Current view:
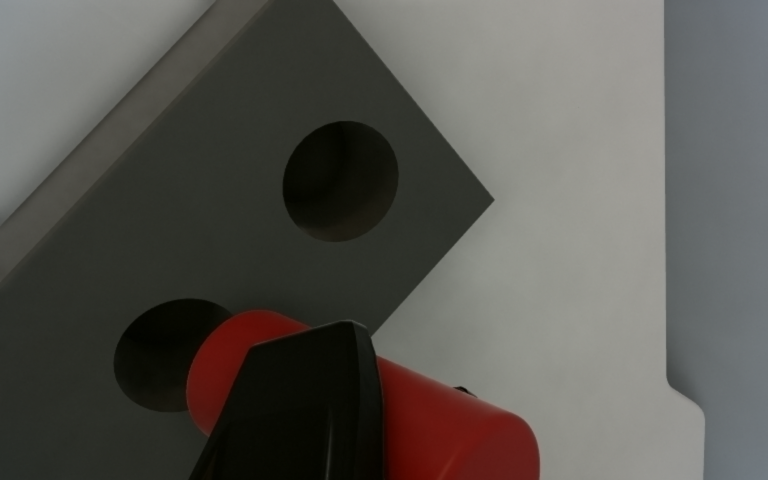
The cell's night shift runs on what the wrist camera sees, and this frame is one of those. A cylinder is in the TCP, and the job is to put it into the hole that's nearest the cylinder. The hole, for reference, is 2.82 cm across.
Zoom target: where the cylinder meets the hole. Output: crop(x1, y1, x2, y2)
crop(0, 20, 460, 480)
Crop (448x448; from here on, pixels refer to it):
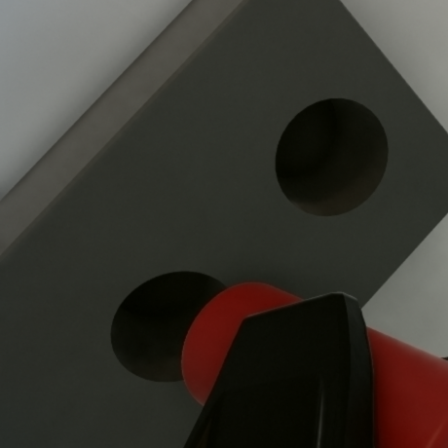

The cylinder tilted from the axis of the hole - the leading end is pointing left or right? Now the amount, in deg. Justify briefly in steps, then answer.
Leading end at (239, 344)
30 mm back along its center line: (334, 399)
If it were straight, that would be at (284, 437)
The difference has a component of 61.7 px right
At about 6.06 px/mm, that's 61.7 / 6.06 = 10.2 mm
Its back end leans asin(10.2 / 30) = 20° that way, so its leading end points left
Answer: Left, 20°

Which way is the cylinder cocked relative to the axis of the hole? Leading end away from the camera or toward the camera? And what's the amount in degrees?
Away, 2°

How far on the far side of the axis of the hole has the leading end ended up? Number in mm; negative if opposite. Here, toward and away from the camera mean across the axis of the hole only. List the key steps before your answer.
Leading end at (239, 344), hole at (178, 328)
Gap along the axis ≈ 18.1 mm
Pushed straight in, it lands at (220, 304)
Its miss has a component of 5.4 px toward the camera
Scale that way ≈ 3.76 px/mm
Offset = 5.4 / 3.76 = 1.4 mm
Answer: -1.4

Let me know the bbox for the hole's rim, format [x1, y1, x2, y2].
[110, 271, 239, 382]

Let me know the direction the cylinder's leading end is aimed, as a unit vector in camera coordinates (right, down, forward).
[-0.70, -0.17, 0.70]

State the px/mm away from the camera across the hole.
3.8
